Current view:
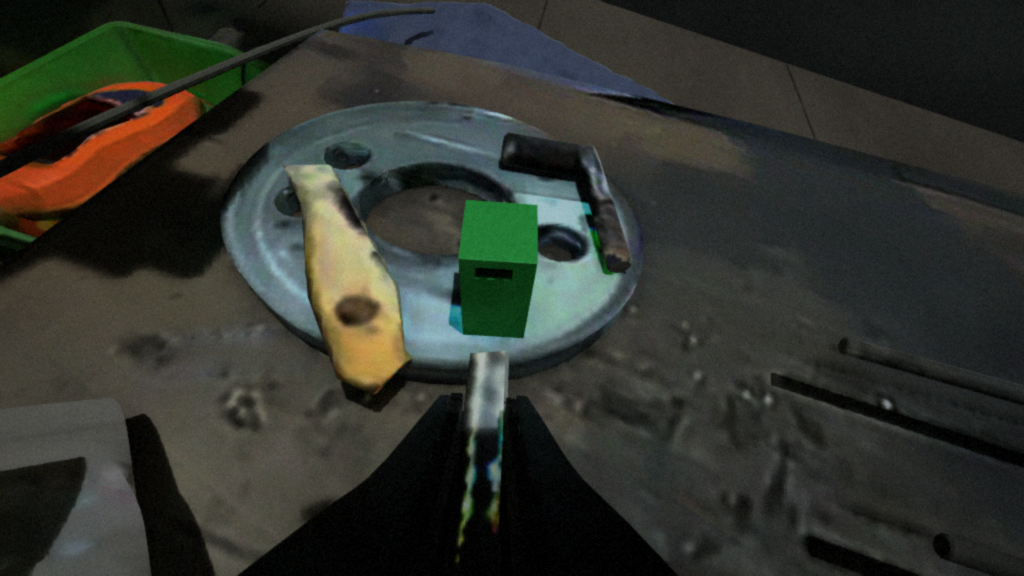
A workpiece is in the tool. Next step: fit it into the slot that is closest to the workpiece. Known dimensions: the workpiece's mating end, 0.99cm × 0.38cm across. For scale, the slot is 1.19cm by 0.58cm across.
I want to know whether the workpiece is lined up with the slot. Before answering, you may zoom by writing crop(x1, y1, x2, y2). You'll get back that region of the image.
crop(350, 166, 760, 576)
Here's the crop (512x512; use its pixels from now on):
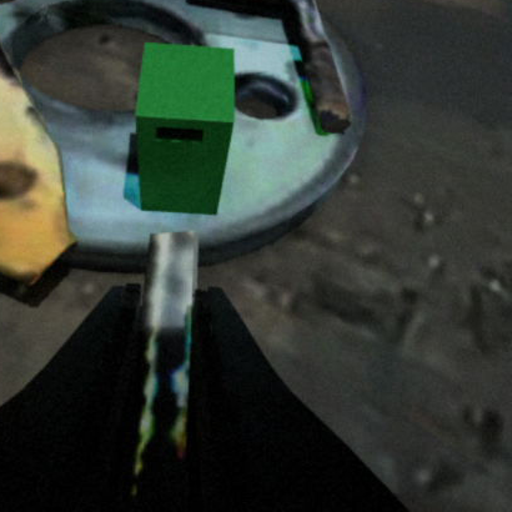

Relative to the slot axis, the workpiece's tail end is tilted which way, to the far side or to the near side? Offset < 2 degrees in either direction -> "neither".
Far side

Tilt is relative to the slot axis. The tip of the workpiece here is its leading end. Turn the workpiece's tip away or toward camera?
away

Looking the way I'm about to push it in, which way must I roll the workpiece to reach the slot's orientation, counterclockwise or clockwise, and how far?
Clockwise, 20°.

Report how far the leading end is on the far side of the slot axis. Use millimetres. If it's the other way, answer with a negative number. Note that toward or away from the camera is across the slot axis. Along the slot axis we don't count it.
-6.3

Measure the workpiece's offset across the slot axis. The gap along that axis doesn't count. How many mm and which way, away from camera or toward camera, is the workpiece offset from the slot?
6.3 mm toward the camera.

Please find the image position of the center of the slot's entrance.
[179, 135]

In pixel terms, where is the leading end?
[174, 235]

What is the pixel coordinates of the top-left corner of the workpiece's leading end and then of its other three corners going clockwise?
[149, 233], [193, 230], [199, 236], [156, 239]

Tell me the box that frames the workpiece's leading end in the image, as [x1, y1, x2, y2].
[149, 230, 199, 239]

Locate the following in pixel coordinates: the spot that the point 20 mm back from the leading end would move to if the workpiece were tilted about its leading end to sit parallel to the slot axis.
[167, 333]

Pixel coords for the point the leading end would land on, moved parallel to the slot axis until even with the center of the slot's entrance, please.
[182, 119]
